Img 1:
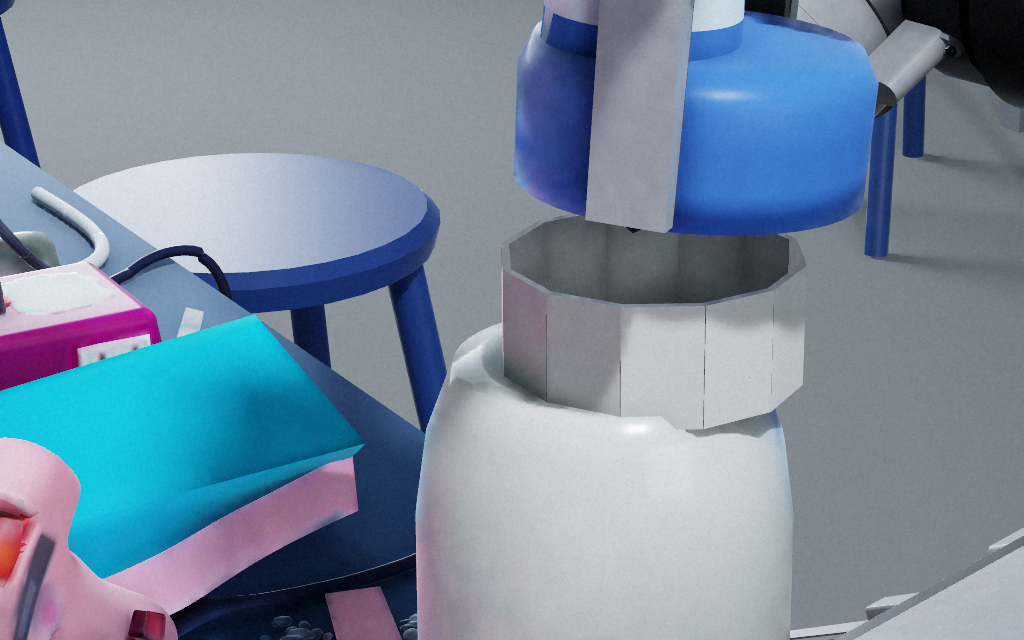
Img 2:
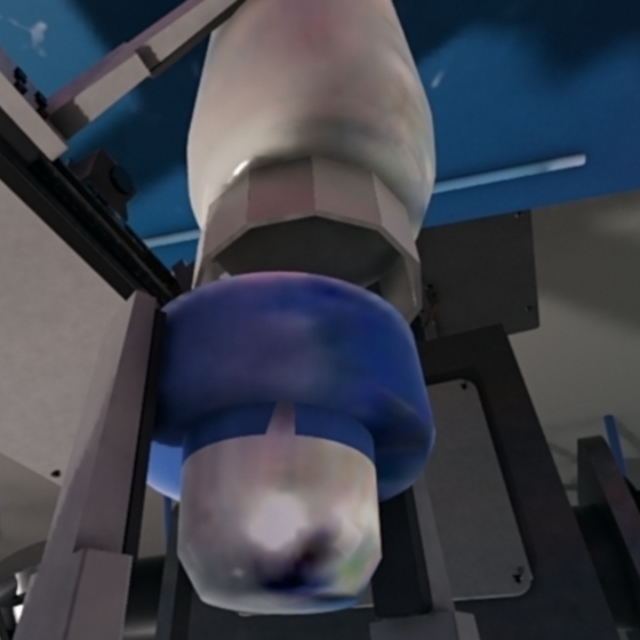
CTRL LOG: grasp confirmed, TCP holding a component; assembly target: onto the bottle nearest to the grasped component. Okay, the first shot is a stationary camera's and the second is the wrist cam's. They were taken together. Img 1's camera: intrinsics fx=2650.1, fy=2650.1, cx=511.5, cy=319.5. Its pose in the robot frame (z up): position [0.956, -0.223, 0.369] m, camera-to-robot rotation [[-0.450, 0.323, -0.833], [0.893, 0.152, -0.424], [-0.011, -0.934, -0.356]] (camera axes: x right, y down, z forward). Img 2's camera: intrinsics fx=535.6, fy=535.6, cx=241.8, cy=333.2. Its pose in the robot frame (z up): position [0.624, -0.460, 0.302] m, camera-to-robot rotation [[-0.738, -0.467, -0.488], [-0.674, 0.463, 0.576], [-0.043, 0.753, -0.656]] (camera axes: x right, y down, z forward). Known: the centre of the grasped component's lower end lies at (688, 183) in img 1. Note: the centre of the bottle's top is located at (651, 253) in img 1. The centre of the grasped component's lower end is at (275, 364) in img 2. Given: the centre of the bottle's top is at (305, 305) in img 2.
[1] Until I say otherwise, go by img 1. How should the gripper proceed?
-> Tilt the component's rear end 4 degrees left and 2 degrees closer to the camera, pivoting on its leading end. Move the component 6.2 mm left and 4.9 mm farther from the camera. Then push it straight on.
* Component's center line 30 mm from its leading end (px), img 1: (702, 11)
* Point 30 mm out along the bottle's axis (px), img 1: (652, 88)
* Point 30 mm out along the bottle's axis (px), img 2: (310, 413)
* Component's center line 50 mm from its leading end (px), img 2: (278, 613)
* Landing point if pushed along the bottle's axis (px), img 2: (276, 316)
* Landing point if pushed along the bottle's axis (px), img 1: (687, 263)
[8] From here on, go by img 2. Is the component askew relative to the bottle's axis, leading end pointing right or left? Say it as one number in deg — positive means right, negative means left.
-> 0
